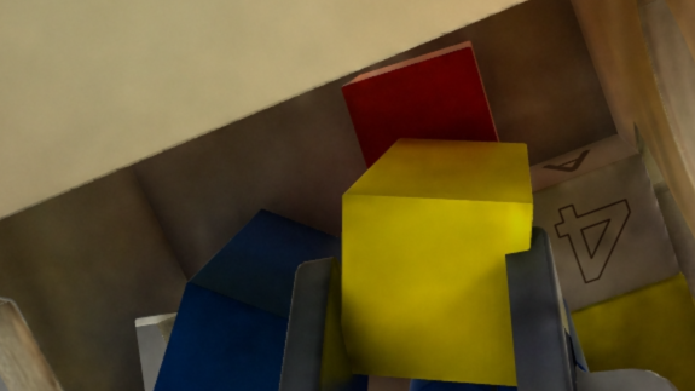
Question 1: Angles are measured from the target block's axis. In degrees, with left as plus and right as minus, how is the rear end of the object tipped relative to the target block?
+3.0°
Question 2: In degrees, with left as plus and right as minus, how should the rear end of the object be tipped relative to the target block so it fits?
-3.0°
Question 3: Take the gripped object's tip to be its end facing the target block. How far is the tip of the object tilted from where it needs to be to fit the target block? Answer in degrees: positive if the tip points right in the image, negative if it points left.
+3.0°
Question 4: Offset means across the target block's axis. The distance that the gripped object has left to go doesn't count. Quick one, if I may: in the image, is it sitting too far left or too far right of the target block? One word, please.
right
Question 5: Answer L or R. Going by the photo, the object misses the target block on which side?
R
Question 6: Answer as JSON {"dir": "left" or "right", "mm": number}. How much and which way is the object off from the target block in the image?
{"dir": "right", "mm": 3.4}
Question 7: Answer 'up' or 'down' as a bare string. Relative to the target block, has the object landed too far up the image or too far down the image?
down
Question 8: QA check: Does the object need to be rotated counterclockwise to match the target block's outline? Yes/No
Yes
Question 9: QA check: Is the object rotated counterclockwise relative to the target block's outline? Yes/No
No
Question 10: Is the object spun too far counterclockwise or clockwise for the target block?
Clockwise
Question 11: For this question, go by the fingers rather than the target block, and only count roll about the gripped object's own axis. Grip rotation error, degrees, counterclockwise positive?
-13.5°
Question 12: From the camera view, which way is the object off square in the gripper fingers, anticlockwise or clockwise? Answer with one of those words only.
clockwise
